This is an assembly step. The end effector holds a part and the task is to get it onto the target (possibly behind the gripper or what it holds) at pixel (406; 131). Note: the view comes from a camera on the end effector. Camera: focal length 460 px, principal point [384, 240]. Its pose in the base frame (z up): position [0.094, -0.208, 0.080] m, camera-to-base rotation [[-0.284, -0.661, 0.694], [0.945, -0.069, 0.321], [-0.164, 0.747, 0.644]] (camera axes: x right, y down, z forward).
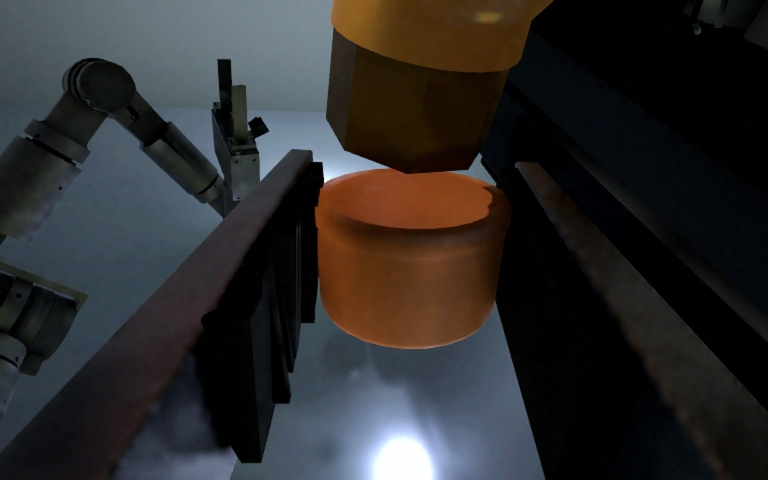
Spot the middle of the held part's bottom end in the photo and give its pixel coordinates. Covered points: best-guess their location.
[411, 195]
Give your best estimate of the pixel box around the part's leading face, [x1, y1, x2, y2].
[312, 168, 511, 236]
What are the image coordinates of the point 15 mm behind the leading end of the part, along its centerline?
[407, 278]
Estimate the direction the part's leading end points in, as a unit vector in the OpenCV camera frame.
[0.02, -0.91, -0.42]
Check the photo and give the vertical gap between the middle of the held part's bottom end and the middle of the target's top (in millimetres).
7.0 mm
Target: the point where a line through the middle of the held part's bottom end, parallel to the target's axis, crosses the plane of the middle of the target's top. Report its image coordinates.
[420, 157]
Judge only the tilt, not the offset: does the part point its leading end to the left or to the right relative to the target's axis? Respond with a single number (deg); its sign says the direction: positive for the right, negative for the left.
-10.4
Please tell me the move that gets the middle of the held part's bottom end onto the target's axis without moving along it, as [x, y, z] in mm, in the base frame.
[7.6, 0.4, 0.0]
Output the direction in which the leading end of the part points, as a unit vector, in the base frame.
[0.30, -0.06, -0.95]
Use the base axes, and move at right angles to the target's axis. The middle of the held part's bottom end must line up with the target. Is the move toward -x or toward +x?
+x
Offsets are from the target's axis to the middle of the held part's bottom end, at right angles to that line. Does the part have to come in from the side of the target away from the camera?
No
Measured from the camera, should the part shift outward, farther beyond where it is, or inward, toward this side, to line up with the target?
Outward
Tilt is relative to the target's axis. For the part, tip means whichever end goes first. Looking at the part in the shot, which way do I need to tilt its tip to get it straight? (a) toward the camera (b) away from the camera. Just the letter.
a
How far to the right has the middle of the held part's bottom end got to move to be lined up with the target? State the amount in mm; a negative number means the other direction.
-3.0
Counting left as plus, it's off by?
-3.0 mm
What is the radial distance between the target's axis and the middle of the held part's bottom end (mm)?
7.7 mm
